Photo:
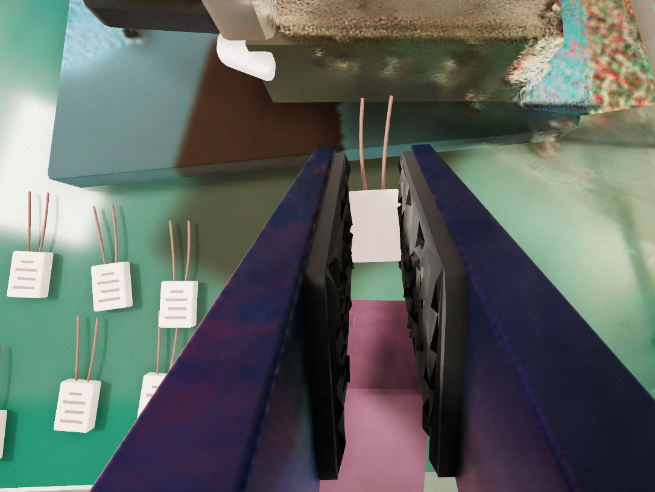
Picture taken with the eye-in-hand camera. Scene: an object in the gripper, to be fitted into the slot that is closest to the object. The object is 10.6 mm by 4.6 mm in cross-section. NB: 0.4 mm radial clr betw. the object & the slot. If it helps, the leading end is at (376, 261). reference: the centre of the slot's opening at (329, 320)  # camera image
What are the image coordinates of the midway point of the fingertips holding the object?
(374, 211)
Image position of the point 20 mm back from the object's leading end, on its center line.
(373, 165)
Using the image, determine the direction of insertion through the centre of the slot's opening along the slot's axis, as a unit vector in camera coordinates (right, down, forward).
[-0.02, 0.97, 0.24]
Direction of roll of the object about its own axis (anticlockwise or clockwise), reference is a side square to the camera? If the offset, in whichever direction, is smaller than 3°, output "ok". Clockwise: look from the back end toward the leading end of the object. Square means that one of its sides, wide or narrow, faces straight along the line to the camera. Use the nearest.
clockwise
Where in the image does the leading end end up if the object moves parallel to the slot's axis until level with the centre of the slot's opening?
(374, 327)
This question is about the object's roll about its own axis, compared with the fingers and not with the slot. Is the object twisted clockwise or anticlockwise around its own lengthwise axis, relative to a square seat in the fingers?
clockwise
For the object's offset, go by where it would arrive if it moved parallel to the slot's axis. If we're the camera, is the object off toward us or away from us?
toward us
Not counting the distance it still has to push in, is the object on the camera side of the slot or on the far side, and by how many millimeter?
On the camera side, 2.9 mm.
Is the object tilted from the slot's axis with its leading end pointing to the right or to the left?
right
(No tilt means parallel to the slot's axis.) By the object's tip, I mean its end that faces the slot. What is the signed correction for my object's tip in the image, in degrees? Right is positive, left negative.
-3°
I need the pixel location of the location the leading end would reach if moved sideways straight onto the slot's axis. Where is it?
(329, 255)
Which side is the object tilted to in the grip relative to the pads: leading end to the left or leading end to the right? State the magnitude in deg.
0°
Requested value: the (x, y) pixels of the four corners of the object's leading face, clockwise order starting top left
(349, 262), (353, 261), (403, 260), (401, 261)
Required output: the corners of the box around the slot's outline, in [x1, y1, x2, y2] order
[301, 314, 355, 326]
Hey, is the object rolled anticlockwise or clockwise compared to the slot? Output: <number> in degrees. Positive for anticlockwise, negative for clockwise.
-10
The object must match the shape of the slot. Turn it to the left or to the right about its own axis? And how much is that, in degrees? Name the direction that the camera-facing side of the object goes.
10° right
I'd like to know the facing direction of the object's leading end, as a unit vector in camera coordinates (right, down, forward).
[0.03, 1.00, -0.08]
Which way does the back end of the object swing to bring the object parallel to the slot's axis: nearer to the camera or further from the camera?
nearer
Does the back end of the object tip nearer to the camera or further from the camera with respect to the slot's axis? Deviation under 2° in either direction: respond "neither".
further
